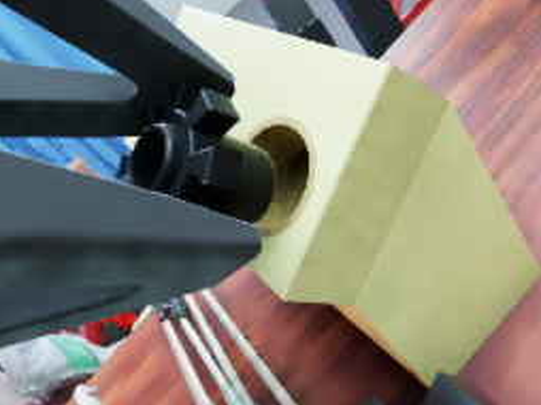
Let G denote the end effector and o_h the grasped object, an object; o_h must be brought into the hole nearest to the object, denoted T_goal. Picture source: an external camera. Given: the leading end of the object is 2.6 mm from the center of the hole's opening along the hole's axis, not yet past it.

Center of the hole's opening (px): [269, 174]
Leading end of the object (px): [250, 188]
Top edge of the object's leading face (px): [261, 148]
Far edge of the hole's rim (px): [237, 166]
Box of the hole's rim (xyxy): [235, 124, 309, 228]
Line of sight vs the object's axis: 50°
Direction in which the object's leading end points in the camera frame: [0.72, 0.28, 0.63]
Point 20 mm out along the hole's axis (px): [171, 145]
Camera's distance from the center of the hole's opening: 8.3 cm
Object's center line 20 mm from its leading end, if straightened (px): [146, 160]
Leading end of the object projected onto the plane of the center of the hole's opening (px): [262, 190]
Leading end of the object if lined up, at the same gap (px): [258, 171]
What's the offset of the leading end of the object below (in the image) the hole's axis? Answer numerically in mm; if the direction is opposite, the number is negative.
+3
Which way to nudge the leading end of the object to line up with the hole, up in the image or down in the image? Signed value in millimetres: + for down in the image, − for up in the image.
-3
